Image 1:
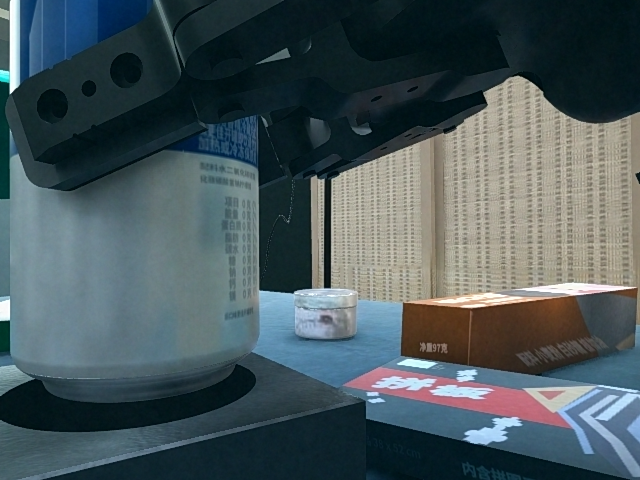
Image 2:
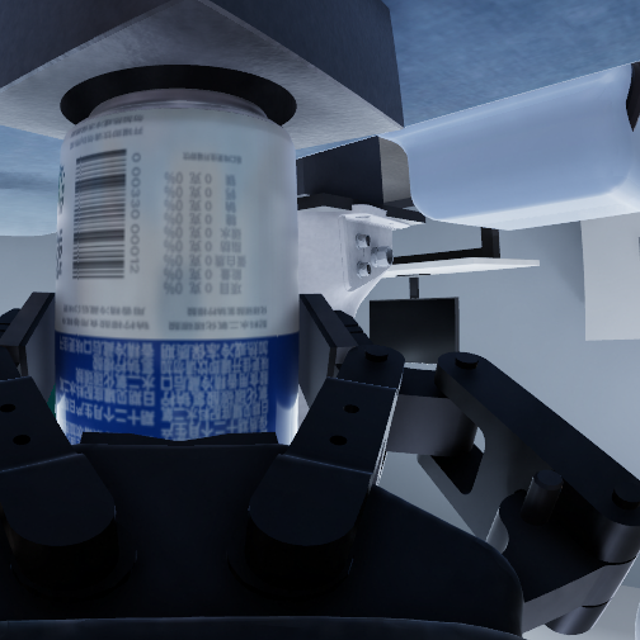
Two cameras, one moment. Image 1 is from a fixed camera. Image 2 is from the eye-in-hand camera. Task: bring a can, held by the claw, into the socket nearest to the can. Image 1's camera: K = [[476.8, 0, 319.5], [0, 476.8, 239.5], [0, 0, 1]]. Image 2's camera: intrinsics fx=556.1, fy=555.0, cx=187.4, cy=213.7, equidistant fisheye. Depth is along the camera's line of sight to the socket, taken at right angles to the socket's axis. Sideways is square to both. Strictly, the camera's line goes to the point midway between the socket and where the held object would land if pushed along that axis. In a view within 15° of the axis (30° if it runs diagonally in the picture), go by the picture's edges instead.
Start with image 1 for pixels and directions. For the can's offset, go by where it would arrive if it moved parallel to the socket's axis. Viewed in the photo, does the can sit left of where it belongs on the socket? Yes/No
No

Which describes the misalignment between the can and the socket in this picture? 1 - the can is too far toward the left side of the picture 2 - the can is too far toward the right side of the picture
2

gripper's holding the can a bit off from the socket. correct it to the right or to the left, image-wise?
to the left

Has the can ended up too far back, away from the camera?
No
